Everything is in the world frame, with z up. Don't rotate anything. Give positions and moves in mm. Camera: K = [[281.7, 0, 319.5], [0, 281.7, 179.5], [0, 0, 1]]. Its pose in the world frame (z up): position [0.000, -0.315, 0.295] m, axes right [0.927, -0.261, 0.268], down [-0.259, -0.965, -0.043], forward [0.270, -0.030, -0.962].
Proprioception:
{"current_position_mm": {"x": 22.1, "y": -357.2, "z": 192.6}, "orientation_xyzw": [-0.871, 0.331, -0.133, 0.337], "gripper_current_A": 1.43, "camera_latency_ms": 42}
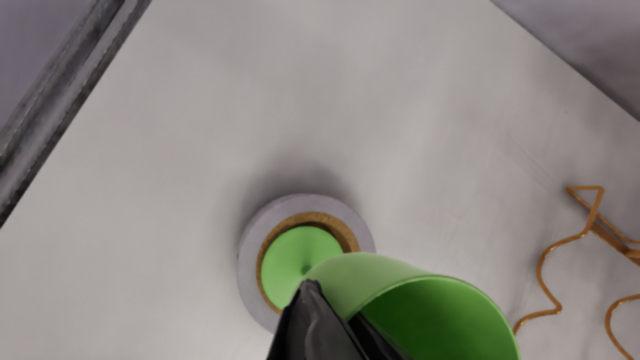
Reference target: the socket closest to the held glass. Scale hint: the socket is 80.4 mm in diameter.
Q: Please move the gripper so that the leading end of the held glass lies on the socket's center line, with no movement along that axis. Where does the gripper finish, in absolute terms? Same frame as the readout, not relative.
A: {"x": 29.2, "y": -357.7, "z": 192.6}
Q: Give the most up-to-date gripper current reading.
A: 1.43 A
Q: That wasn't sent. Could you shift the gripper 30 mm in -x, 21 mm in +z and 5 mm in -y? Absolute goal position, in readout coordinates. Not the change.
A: {"x": -7.9, "y": -362.2, "z": 213.6}
